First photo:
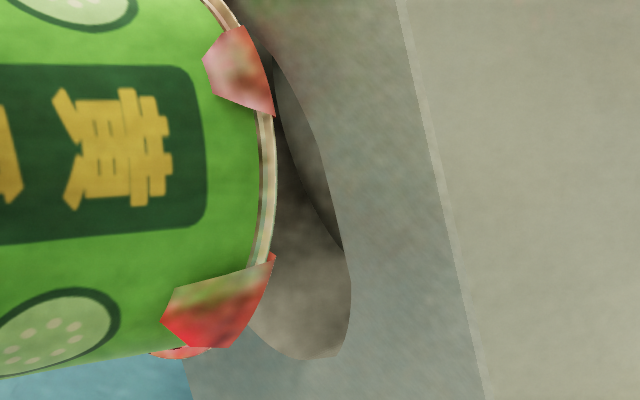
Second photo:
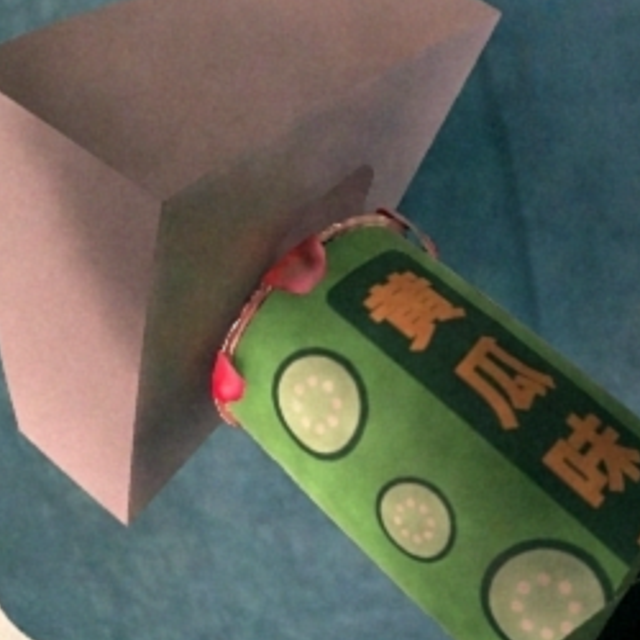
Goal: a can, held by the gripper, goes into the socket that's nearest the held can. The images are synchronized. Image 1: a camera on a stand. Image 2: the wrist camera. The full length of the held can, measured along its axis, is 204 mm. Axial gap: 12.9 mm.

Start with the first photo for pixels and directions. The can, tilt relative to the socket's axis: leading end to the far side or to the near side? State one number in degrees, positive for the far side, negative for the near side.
16.0

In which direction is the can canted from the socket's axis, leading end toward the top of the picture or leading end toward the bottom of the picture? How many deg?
13.2° down

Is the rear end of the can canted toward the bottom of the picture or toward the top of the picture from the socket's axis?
Up
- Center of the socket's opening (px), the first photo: (240, 182)
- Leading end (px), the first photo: (160, 165)
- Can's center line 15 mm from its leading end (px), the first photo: (84, 169)
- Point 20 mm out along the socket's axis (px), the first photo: (139, 220)
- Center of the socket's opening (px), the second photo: (297, 276)
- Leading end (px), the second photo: (319, 323)
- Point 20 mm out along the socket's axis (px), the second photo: (357, 319)
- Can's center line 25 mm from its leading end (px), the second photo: (388, 383)
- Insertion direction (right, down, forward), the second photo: [-0.80, -0.59, 0.10]
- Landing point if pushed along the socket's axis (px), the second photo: (280, 295)
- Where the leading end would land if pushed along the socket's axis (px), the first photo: (225, 142)

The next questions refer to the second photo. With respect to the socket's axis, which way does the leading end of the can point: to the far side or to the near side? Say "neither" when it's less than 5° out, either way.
Far side

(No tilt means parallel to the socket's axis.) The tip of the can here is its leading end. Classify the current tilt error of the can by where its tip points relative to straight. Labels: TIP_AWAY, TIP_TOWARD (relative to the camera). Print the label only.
TIP_AWAY
